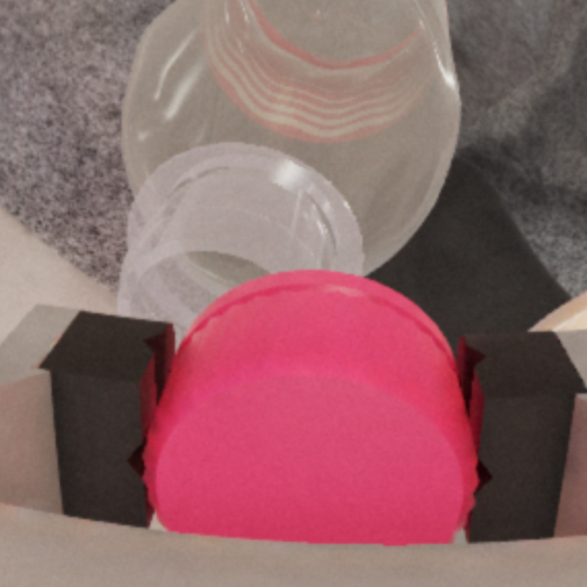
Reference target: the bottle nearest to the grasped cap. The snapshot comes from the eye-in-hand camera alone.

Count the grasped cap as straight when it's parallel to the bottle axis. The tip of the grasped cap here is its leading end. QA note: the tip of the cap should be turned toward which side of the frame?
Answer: Right
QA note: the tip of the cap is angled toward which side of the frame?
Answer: Left
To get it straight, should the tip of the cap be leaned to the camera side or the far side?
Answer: Lean it 11° to the camera side.
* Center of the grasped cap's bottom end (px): (315, 396)
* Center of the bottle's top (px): (217, 325)
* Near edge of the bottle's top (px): (235, 240)
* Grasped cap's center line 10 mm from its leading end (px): (312, 445)
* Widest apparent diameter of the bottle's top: 213 px
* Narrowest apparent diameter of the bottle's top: 159 px
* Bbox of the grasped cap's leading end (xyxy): [171, 270, 458, 504]
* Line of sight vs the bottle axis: 38°
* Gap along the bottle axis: 11.0 mm
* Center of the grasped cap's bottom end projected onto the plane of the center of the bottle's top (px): (324, 338)
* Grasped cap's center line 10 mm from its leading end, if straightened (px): (304, 458)
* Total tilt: 11°
